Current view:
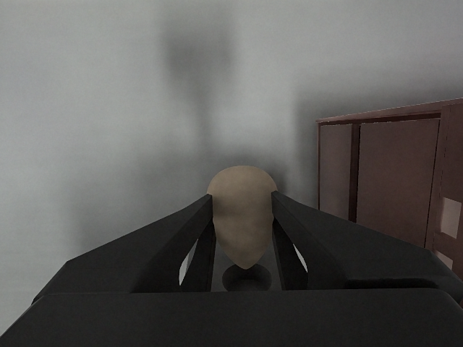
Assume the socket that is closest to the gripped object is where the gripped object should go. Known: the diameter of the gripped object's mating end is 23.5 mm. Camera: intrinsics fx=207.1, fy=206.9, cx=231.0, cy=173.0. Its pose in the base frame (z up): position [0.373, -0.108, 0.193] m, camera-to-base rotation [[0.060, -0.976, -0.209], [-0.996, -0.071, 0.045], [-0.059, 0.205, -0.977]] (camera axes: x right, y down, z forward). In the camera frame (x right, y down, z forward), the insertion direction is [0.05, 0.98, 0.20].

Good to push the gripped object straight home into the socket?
Not yet. Swing the gripped object's back end 10.8° toward the viewer, pivoting on its leading end. Shift the gripped object 5.5 mm toward the viewer. Then guide it straight in.
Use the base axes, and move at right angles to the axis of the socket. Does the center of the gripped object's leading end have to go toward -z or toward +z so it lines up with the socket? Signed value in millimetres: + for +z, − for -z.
5.5
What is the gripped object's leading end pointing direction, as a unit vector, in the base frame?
[-0.97, -0.12, 0.19]
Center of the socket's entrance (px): (246,277)
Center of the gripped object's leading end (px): (245,268)
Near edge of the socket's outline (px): (247,297)
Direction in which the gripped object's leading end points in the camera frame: [0.05, 1.00, 0.02]
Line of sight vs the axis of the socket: 51.5°
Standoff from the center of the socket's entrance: 1.1 mm
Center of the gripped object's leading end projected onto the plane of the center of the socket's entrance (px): (245,270)
